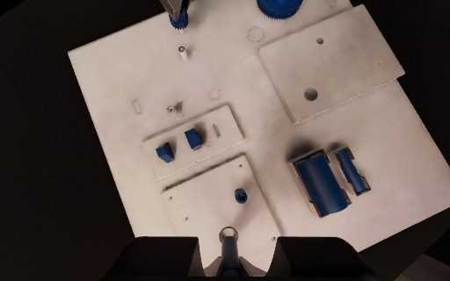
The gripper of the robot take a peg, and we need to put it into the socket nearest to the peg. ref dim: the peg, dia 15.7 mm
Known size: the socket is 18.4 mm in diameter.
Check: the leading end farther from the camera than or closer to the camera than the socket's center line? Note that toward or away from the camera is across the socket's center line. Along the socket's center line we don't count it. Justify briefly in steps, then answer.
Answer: Leading end at [229, 243], socket at [228, 236]
Gap along the axis ≈ 18.8 mm
Pushed straight in, it lands at [228, 235]
Its miss has a component of 1.7 px closer to the camera
Scale that way ≈ 0.93 px/mm
Offset = 1.7 / 0.93 = 1.8 mm
Answer: Closer
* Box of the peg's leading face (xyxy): [221, 235, 236, 251]
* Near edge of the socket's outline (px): [228, 228]
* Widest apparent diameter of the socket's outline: 17 px
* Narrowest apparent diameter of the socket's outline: 16 px
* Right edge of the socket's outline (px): [237, 236]
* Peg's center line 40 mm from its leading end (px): [230, 270]
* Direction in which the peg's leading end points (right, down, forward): [0.01, 0.11, 0.99]
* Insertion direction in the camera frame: [0.00, 0.11, 0.99]
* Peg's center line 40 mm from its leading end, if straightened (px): [230, 270]
